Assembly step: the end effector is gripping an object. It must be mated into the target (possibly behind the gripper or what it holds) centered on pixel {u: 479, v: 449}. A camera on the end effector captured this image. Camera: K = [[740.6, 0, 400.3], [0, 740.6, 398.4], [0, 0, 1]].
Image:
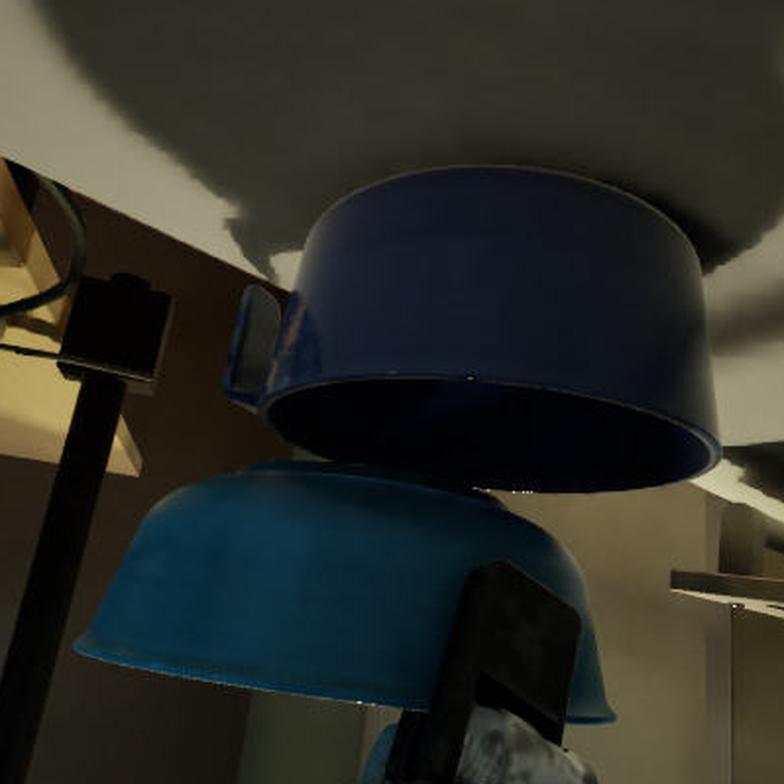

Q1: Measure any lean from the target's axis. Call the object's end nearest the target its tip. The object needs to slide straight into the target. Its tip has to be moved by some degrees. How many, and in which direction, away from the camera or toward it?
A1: 2 degrees, toward the camera.
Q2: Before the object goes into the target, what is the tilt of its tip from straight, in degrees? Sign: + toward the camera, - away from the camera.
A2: -2°
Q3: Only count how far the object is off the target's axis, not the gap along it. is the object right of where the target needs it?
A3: no
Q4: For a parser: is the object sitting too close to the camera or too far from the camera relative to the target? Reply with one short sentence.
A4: It is too far from the camera.
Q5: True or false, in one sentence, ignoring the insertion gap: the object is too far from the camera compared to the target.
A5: True, it is too far from the camera.
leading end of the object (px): (372, 496)
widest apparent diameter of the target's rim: 442 px
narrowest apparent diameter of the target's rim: 106 px
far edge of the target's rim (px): (464, 486)
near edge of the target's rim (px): (506, 384)
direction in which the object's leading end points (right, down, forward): [0.13, -0.94, 0.32]
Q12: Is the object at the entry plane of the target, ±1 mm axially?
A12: no
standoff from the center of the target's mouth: 14 mm
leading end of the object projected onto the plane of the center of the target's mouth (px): (379, 443)
